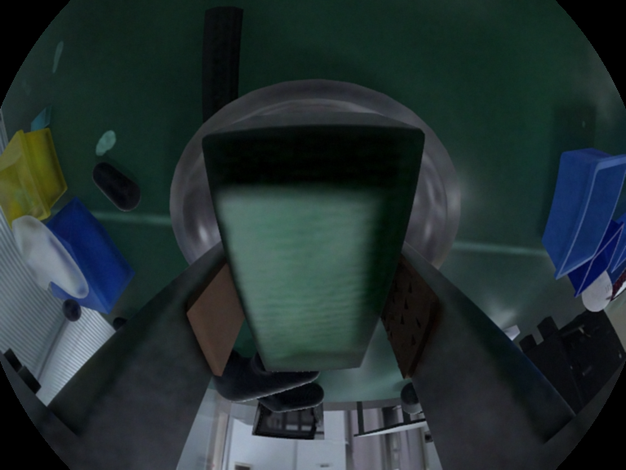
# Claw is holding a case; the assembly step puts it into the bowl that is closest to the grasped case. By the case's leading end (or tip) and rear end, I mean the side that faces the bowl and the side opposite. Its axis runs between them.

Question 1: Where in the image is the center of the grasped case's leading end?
(313, 234)

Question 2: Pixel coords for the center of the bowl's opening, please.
(314, 248)

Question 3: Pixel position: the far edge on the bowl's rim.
(313, 322)

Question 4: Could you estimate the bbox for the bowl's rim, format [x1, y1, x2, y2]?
[183, 99, 447, 322]

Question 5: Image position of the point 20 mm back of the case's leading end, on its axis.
(313, 264)

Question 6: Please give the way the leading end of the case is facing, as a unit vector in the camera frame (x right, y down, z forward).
[0.01, -0.55, 0.83]

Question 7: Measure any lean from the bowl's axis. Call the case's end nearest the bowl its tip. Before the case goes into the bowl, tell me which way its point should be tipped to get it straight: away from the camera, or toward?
Toward

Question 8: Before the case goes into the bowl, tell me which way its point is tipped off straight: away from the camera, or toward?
Away

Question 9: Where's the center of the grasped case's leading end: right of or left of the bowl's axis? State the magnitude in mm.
Left, 0.6 mm

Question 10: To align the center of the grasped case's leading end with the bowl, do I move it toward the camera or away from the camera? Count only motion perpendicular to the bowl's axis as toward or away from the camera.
Away

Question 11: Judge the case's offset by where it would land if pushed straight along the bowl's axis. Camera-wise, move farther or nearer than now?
Farther
